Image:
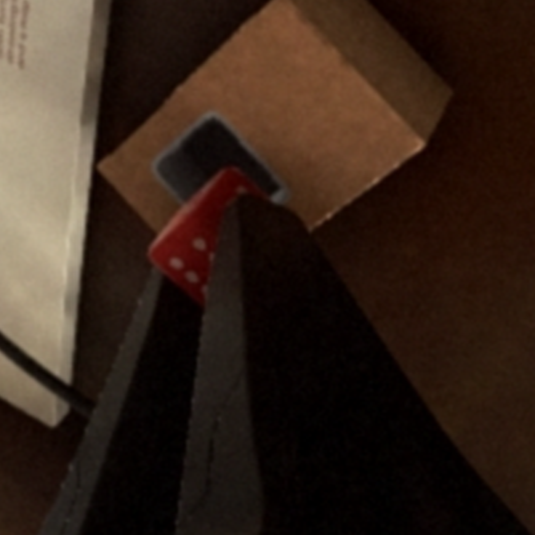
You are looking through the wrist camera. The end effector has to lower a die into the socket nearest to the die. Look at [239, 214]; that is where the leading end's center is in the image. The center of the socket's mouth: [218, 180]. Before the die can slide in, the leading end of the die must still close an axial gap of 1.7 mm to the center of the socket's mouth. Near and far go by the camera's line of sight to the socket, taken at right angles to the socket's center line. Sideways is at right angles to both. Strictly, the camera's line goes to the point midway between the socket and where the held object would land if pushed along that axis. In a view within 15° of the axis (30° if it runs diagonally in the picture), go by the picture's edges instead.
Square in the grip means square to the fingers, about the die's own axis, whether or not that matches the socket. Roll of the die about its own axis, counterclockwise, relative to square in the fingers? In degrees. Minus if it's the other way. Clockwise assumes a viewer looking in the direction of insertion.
2

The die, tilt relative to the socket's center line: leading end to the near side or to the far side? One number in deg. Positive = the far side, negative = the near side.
0

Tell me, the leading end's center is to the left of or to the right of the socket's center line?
right

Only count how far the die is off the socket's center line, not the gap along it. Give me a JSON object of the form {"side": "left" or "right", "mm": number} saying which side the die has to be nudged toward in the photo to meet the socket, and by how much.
{"side": "left", "mm": 6}

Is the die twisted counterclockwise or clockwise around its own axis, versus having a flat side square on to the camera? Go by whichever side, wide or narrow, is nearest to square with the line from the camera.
clockwise

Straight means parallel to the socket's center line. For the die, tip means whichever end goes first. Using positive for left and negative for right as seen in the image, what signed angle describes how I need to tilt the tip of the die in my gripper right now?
-5°

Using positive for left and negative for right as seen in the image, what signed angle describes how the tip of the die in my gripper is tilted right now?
5°

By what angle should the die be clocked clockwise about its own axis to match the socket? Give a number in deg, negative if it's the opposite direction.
2

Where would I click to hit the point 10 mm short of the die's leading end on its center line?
[214, 251]

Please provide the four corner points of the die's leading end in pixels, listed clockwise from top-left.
[180, 206], [232, 159], [301, 221], [246, 264]

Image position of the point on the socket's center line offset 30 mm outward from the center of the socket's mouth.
[116, 285]

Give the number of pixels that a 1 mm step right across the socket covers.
6.4

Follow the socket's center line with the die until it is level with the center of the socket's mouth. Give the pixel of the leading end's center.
[244, 208]

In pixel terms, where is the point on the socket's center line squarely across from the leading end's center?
[213, 185]
